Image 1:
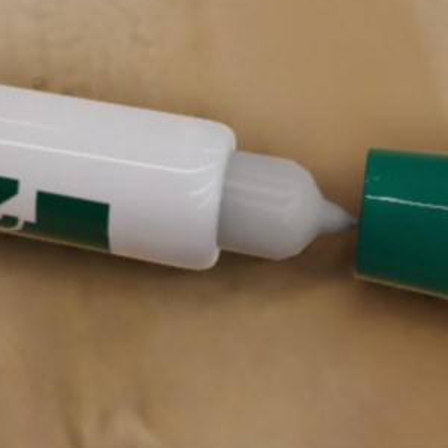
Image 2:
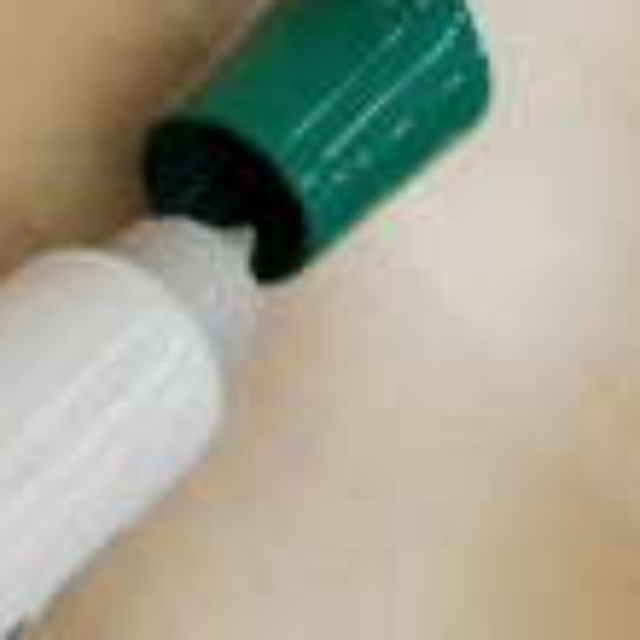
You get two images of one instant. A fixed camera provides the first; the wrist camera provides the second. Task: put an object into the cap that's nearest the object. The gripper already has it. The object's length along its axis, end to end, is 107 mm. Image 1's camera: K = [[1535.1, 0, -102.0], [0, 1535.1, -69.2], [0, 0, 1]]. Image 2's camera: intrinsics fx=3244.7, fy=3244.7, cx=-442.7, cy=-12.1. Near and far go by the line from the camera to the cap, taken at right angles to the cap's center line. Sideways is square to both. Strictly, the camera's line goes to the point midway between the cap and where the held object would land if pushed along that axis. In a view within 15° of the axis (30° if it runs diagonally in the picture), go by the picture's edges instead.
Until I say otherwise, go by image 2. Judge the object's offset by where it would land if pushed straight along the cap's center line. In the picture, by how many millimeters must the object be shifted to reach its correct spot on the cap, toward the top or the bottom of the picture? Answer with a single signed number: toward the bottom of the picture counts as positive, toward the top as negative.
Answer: -3 mm
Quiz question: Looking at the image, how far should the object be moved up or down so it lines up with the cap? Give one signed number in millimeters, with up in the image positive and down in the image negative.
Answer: +3 mm
